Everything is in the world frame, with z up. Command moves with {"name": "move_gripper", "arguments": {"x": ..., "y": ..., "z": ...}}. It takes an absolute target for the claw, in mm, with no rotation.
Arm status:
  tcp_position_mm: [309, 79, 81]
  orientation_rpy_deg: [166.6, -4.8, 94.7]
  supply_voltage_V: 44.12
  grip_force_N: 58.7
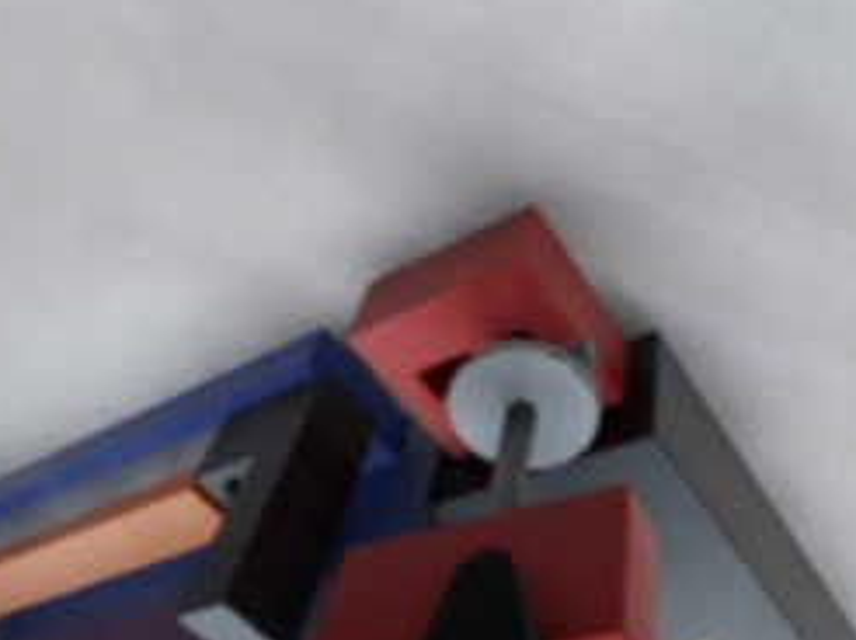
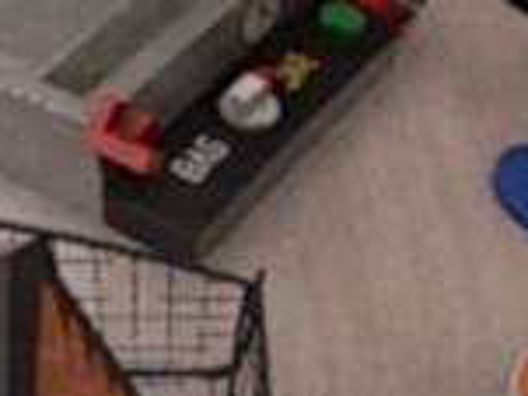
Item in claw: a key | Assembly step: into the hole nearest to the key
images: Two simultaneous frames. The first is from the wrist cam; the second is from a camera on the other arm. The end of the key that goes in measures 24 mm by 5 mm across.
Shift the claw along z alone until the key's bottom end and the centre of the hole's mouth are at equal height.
{"name": "move_gripper", "arguments": {"x": 309, "y": 79, "z": 73}}

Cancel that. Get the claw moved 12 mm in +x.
{"name": "move_gripper", "arguments": {"x": 321, "y": 79, "z": 81}}

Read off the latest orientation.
[166.6, -4.8, 94.7]
